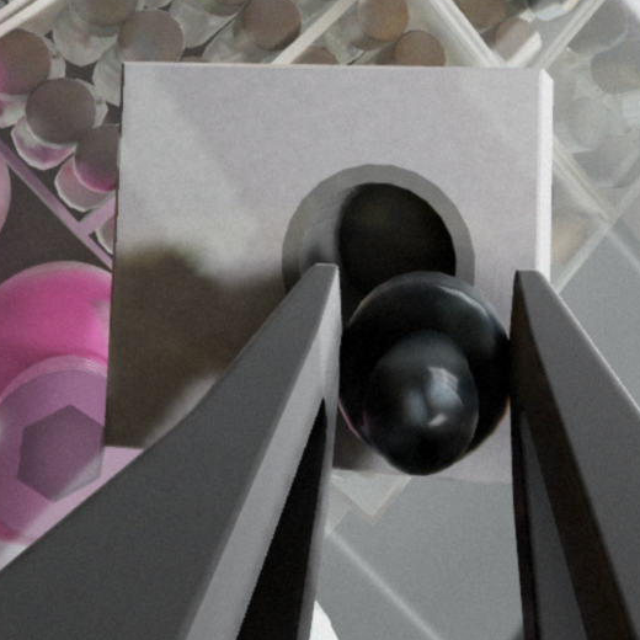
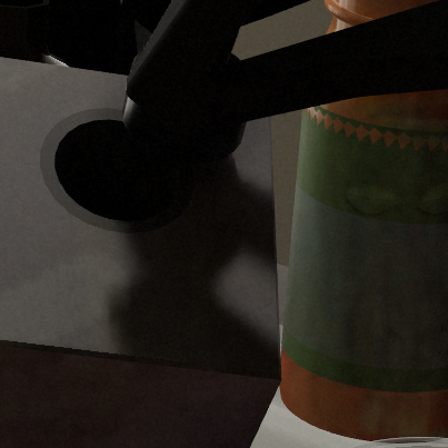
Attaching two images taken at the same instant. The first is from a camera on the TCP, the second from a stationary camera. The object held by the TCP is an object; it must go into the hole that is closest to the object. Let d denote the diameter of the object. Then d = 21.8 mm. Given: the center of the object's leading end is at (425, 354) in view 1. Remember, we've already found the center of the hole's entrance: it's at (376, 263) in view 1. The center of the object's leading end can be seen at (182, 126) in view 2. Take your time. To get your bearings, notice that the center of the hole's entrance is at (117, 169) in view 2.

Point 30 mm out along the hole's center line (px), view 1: (313, 307)
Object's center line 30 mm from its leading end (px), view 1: (420, 414)
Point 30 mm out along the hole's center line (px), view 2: (155, 60)
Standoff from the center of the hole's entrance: 4.7 mm
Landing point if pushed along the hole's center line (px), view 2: (176, 142)
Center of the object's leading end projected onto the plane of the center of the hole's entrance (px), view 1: (431, 345)

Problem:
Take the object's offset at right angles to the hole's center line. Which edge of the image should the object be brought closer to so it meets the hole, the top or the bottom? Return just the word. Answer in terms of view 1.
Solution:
top

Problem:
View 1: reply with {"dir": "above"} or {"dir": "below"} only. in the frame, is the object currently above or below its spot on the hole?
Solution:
{"dir": "below"}

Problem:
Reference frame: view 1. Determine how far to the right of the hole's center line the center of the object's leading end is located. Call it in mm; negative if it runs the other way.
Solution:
7.8

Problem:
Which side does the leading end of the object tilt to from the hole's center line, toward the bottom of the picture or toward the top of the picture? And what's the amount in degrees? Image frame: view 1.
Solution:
Down, 3°

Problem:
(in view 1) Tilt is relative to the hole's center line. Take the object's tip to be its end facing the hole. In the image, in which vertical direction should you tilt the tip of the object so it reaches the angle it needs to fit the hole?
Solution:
Up

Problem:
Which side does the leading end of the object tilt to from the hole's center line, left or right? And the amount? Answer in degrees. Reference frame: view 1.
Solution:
Left, 9°

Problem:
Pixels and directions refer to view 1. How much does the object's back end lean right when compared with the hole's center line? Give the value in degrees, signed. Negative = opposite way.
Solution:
9
